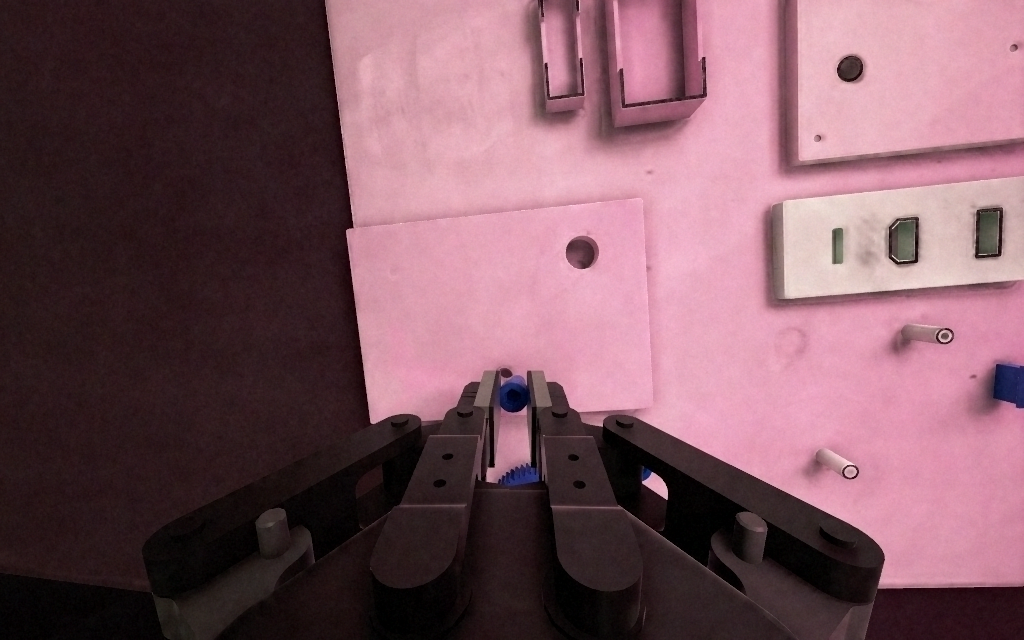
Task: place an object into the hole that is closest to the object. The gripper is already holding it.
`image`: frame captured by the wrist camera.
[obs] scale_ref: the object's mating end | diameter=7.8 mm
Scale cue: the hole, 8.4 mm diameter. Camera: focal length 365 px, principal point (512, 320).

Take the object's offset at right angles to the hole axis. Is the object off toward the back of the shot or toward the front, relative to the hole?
Toward the front

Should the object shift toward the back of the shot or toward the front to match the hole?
Toward the back

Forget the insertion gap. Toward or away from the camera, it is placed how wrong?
Too much toward the camera

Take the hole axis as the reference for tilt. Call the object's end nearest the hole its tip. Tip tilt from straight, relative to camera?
3° away from the camera.

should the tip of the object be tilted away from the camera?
no

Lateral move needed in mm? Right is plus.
-7.2 mm
